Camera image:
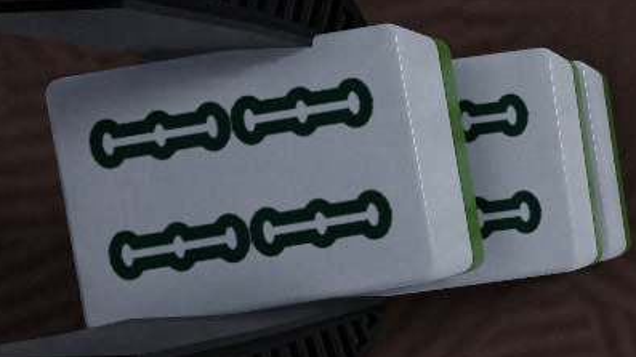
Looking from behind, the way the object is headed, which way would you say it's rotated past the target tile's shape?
Counterclockwise.
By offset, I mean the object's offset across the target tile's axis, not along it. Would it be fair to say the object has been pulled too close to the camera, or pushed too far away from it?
pushed
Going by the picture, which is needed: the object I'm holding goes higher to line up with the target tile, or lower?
higher
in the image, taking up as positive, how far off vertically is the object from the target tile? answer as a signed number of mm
-1 mm
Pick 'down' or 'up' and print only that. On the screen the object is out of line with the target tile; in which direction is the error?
down
